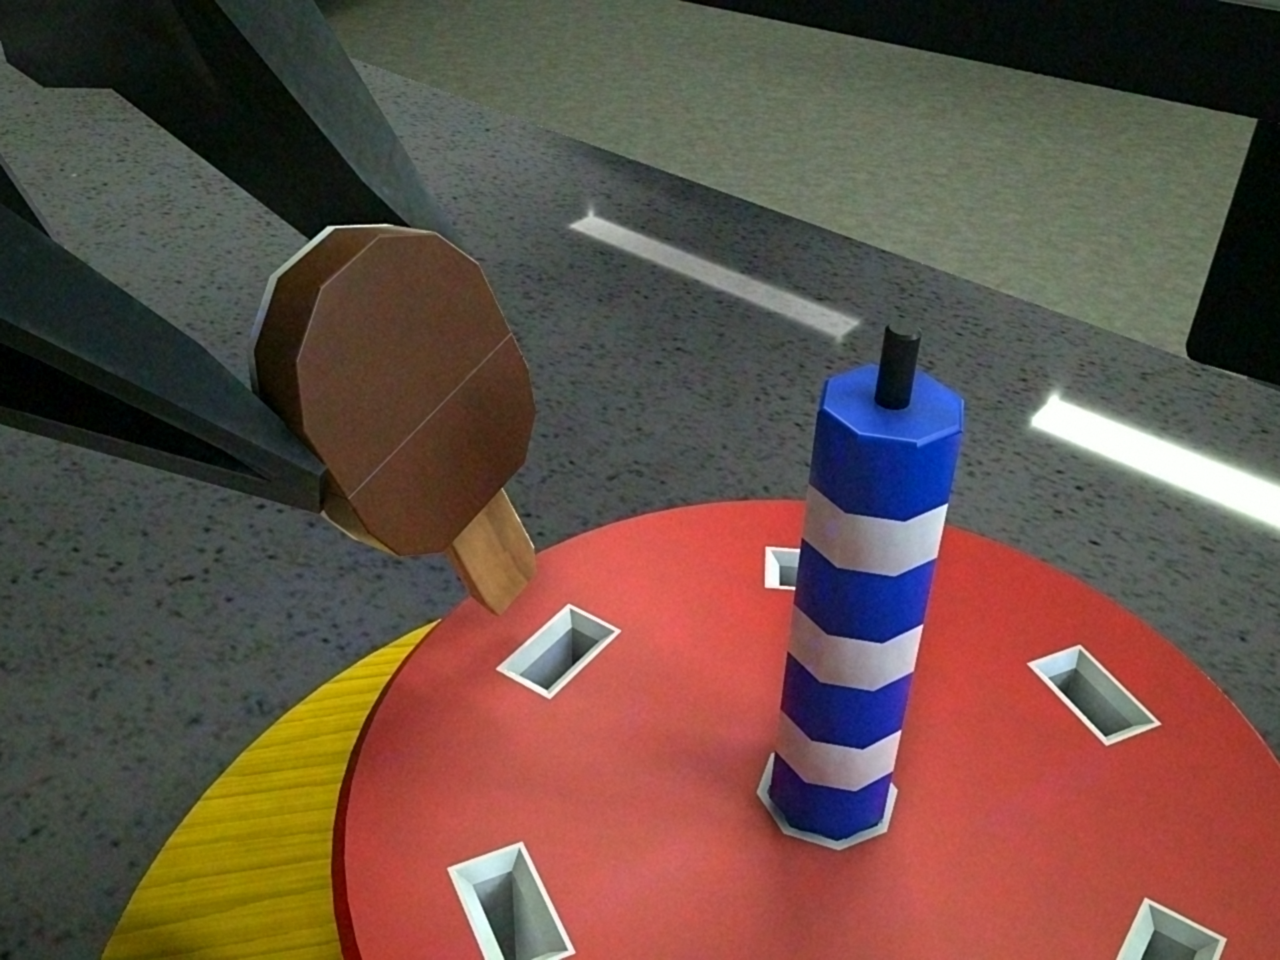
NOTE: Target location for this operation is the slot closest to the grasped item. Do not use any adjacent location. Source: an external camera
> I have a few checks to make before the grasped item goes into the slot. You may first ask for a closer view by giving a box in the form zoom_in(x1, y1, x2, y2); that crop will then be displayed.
zoom_in(300, 330, 740, 770)
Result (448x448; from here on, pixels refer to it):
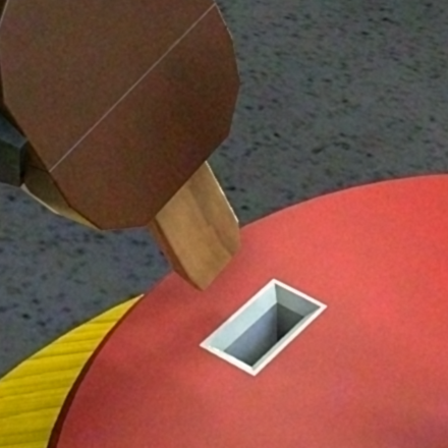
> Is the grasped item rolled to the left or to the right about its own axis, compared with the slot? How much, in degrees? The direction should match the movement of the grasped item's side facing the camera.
left, 2.6 degrees
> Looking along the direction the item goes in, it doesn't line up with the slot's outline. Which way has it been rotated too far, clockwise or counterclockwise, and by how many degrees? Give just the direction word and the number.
clockwise 2.6
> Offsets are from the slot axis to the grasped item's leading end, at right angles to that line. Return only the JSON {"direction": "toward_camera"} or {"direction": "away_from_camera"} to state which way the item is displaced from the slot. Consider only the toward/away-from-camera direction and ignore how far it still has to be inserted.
{"direction": "away_from_camera"}
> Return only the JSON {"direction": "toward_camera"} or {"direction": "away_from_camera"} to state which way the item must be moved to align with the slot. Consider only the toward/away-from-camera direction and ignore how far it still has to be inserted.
{"direction": "toward_camera"}
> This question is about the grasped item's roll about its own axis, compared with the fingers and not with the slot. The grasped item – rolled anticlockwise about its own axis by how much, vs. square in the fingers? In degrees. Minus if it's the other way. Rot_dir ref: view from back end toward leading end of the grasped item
-2.2
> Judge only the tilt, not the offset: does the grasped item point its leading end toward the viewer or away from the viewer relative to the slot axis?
away
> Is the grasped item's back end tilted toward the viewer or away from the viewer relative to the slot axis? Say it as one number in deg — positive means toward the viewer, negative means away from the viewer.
+3.6
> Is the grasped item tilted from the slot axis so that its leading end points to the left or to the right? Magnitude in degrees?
right, 19.9 degrees
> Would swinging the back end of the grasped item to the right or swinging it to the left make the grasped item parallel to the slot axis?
right
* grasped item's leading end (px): (219,268)
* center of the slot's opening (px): (264,325)
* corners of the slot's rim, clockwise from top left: (212,343), (275,287), (314,307), (252,366)
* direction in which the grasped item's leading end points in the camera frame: [0.31, 0.70, 0.64]
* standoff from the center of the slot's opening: 6.2 mm
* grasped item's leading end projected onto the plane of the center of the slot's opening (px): (220,307)
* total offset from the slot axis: 6.0 mm
